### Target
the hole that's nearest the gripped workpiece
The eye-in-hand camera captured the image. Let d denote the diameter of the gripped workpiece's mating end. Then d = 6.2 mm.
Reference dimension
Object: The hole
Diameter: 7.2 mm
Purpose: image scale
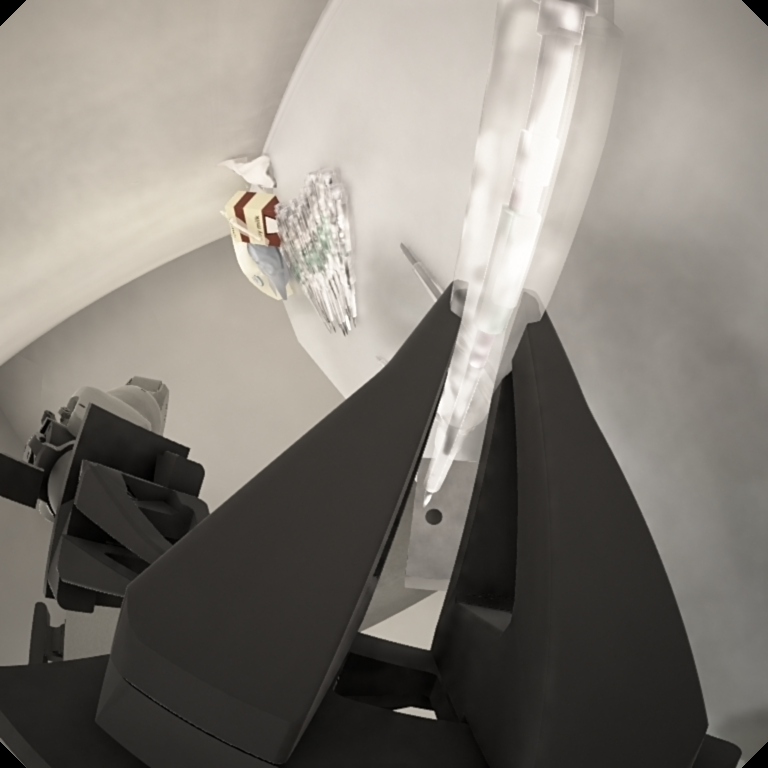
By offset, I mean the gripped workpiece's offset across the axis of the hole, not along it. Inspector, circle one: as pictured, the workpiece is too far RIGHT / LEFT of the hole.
Left
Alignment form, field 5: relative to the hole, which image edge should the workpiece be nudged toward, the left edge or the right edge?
Right edge
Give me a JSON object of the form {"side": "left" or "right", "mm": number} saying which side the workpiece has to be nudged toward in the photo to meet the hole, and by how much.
{"side": "right", "mm": 4.6}
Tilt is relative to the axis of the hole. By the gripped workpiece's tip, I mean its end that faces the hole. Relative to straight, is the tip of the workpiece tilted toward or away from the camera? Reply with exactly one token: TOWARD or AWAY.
TOWARD
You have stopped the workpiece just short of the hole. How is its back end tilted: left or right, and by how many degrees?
Right, 5°
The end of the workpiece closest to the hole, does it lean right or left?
It leans left.
